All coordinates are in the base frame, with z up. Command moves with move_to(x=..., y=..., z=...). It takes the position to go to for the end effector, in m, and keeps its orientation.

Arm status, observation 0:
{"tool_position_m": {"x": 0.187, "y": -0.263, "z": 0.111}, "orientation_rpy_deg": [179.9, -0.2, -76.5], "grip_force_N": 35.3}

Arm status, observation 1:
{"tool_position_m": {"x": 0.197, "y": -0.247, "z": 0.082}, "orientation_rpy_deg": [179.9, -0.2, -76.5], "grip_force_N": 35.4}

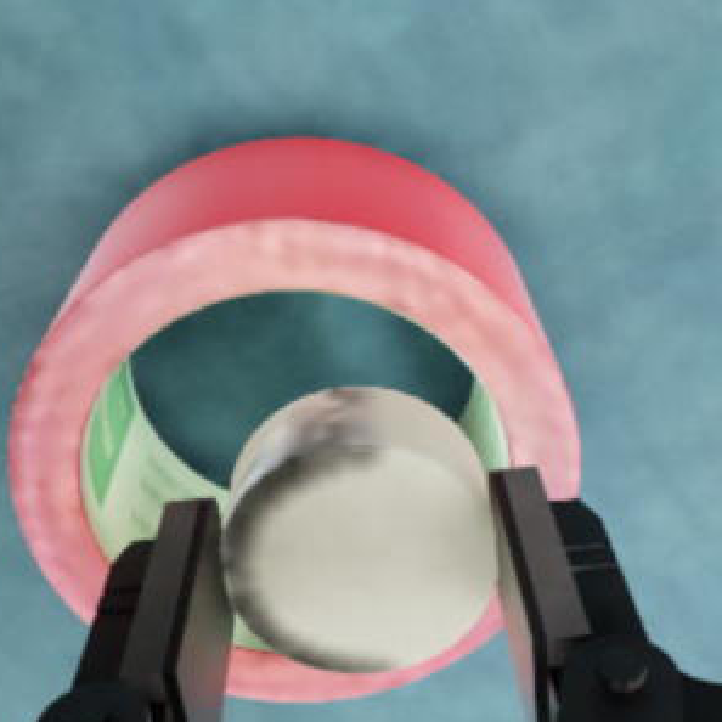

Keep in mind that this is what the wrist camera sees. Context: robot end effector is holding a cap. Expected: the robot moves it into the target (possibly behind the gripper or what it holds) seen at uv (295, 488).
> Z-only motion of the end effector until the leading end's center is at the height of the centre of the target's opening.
move_to(x=0.197, y=-0.247, z=0.068)
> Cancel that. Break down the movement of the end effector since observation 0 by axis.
{"x": 0.010, "y": 0.016, "z": -0.029}
